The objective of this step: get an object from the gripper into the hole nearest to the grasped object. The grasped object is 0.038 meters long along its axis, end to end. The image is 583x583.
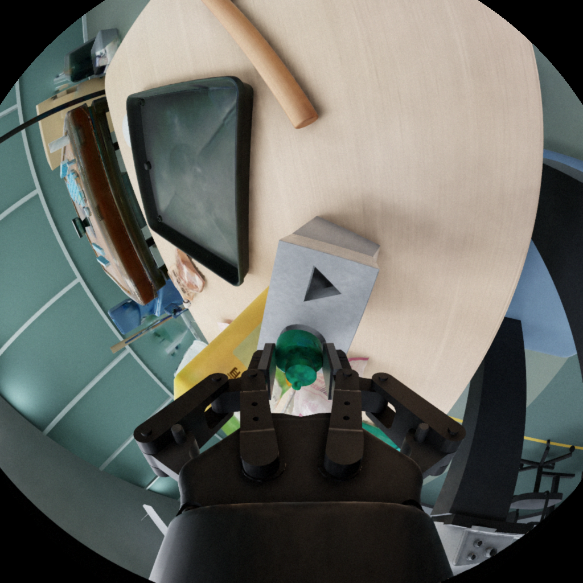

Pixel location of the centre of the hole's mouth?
(302, 342)
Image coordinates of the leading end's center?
(299, 346)
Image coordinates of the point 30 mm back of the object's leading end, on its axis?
(300, 370)
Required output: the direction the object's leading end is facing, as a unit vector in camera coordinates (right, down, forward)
[-0.01, -0.31, 0.95]
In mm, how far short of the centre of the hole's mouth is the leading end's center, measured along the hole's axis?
13.9 mm
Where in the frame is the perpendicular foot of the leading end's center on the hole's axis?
(299, 352)
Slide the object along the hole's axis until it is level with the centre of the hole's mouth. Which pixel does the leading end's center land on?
(302, 337)
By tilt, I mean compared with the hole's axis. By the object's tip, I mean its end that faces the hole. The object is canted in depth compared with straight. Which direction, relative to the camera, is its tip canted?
Away from the camera
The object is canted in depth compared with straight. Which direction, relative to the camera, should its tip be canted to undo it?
Toward the camera
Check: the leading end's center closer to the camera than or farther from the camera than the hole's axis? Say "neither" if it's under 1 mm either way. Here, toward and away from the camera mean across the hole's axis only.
Closer
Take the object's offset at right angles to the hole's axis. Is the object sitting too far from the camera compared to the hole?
No
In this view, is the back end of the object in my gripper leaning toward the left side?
No
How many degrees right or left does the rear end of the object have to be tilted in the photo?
12° left.
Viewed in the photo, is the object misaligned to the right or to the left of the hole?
Left
